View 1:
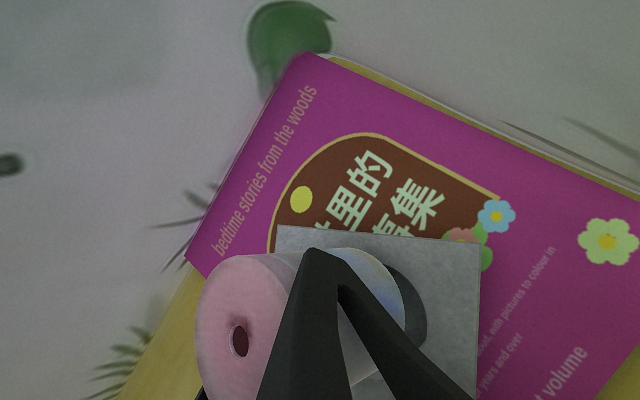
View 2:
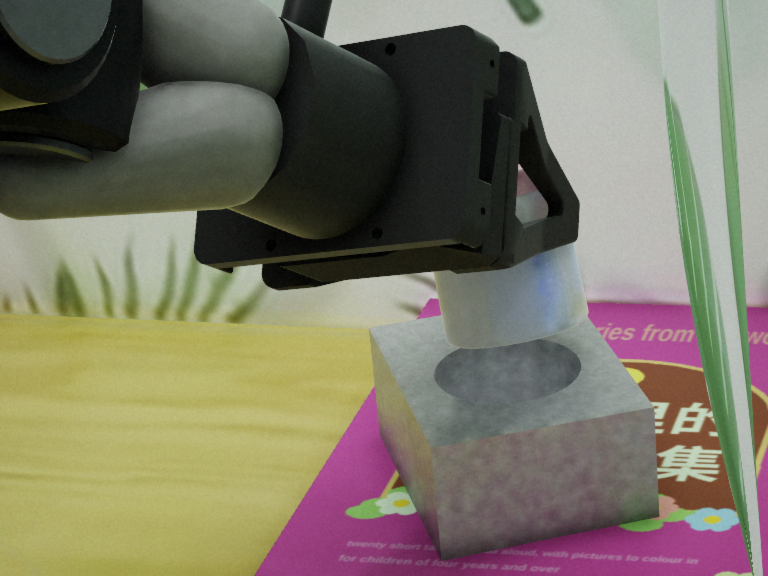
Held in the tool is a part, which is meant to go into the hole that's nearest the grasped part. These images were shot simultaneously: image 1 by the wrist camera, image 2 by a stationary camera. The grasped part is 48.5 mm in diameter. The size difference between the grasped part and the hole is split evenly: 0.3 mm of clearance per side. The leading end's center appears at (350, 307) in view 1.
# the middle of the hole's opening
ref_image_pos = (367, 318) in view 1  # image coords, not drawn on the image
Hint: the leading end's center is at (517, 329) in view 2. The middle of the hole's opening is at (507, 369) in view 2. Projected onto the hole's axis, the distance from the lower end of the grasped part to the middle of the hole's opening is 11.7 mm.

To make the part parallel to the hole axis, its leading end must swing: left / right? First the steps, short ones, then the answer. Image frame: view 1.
Leading end at (350, 307)
50 mm back along its center line: (253, 337)
If it were straight, that would be at (291, 337)
The difference has a component of 41.9 px left
At about 3.12 px/mm, that's 41.9 / 3.12 = 13.4 mm
Its back end leans asin(13.4 / 50) = 16° that way, so its leading end points right
Answer: Left
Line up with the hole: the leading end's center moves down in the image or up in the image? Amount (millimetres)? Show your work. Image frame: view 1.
Leading end at (350, 307), hole at (367, 318)
Gap along the axis ≈ 11.7 mm
Pushed straight in, it lands at (358, 302)
Its miss has a component of 14.6 px up in the image
Scale that way ≈ 2.37 px/mm
Offset = 14.6 / 2.37 = 6.2 mm
Answer: Down, 6.2 mm
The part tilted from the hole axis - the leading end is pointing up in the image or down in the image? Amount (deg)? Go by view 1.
Up, 2°
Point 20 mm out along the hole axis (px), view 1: (354, 328)
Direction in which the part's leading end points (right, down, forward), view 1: [0.63, 0.09, 0.77]
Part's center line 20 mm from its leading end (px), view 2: (506, 272)
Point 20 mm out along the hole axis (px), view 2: (503, 315)
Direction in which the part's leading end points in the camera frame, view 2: [0.20, 0.96, 0.17]
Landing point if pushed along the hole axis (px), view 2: (520, 360)
